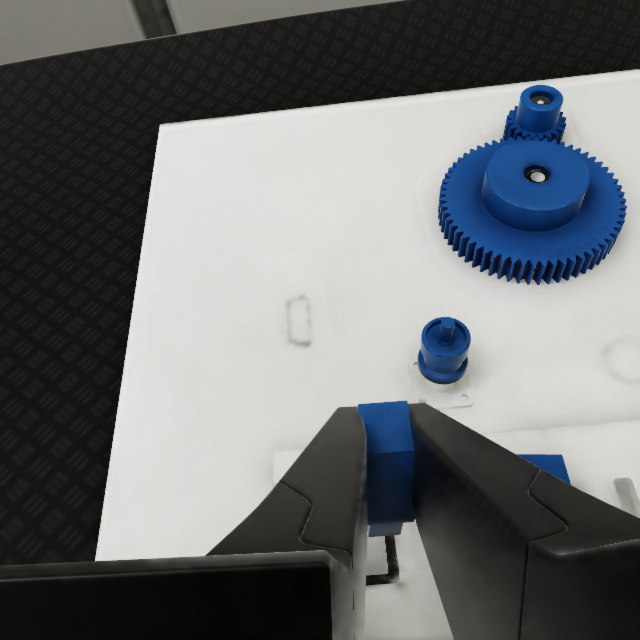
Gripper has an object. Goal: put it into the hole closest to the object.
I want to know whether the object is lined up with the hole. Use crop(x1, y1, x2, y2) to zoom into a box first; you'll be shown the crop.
crop(270, 360, 550, 640)
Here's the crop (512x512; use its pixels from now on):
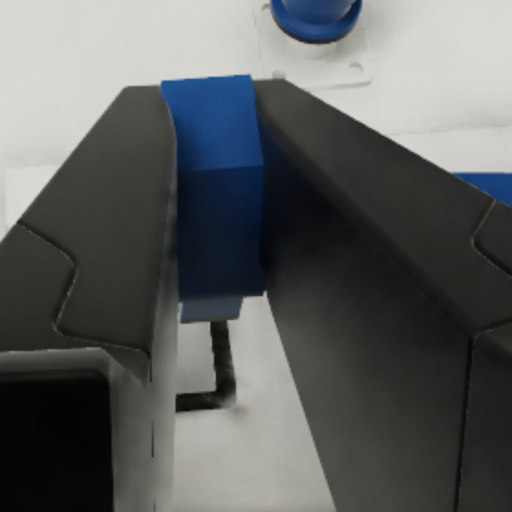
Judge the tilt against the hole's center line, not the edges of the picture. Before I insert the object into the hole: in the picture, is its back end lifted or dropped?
Lifted
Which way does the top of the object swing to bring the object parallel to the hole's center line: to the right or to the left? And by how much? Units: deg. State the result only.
Left, 4°
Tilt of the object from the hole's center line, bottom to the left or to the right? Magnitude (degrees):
Left, 4°
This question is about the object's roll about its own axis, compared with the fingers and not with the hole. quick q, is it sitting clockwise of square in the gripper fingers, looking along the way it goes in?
no
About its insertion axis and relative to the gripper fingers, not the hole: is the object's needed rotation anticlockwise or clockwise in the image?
clockwise
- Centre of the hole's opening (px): (182, 318)
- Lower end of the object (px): (197, 240)
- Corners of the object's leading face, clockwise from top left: (160, 168), (214, 163), (239, 319), (179, 324)
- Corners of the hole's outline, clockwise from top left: (149, 251), (202, 246), (217, 391), (161, 395)
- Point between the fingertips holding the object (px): (192, 132)
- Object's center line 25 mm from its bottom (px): (212, 130)
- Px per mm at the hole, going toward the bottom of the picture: 7.4
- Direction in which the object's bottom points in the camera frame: [0.02, 0.64, 0.77]
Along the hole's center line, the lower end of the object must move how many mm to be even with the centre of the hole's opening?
Can't tell exactly when looking along the axis: roughly 26 to 44 mm. A look from the side would help.
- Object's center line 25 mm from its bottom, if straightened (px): (193, 155)
